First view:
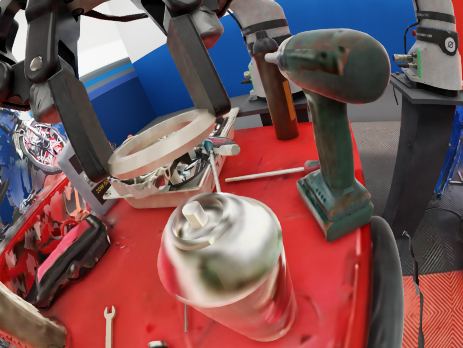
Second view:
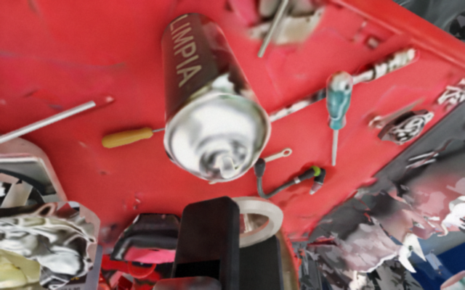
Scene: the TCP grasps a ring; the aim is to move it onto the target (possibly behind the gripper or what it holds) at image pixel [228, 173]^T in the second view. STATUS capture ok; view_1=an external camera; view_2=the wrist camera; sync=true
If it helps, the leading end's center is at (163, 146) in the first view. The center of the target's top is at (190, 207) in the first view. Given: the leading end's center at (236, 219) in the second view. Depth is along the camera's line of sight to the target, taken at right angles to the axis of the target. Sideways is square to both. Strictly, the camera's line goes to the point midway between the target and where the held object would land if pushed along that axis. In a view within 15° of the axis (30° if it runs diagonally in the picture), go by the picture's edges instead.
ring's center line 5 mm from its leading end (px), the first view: (156, 133)
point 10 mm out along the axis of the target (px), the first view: (179, 189)
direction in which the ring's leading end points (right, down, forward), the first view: [0.33, 0.81, 0.48]
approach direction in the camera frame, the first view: [0.32, 0.77, 0.55]
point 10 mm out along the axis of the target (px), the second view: (232, 188)
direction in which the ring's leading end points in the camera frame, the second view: [-0.14, -0.71, 0.69]
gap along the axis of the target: 27.6 mm
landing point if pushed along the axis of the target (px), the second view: (224, 172)
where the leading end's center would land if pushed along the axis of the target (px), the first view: (195, 203)
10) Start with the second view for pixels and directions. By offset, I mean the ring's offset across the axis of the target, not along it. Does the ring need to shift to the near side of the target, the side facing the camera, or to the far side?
far
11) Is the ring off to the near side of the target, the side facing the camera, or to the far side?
near
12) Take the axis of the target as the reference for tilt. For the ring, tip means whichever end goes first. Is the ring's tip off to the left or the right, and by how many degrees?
The right, 5°
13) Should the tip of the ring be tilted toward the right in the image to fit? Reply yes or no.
no
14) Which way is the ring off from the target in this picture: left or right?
left
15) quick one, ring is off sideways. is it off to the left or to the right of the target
to the left
